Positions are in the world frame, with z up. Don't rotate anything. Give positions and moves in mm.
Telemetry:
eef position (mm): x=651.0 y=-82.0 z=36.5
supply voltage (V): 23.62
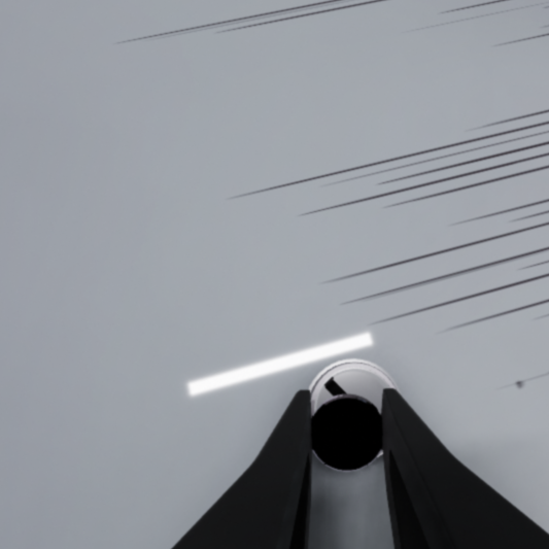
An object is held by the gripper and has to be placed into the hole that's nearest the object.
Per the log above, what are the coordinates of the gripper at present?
x=651.0 y=-82.0 z=36.5

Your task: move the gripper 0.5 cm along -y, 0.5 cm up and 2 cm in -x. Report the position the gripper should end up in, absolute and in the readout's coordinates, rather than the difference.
x=631.0 y=-87.0 z=41.5
